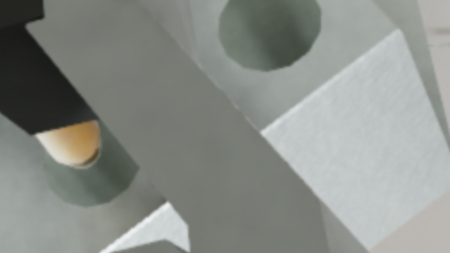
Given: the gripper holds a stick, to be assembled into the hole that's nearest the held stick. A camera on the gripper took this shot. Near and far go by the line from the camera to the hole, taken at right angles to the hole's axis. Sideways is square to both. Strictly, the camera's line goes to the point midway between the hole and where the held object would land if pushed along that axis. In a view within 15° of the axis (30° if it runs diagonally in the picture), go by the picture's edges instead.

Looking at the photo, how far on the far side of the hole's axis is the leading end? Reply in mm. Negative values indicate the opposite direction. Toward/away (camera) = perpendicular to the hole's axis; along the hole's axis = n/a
-0.4

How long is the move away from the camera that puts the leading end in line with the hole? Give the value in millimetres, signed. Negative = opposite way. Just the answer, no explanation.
0.4

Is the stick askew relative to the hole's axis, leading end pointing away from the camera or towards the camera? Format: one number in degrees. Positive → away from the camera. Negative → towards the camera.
-11

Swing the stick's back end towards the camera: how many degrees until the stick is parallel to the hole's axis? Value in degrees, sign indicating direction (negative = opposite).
11

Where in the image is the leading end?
[84, 154]

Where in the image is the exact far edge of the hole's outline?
[61, 123]

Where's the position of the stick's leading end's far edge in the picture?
[72, 141]

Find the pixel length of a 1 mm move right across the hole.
10.7

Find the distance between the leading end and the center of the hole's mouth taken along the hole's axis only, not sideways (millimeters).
1.9

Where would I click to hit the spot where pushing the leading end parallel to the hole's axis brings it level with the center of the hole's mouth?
[92, 161]

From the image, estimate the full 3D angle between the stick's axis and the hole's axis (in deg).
11
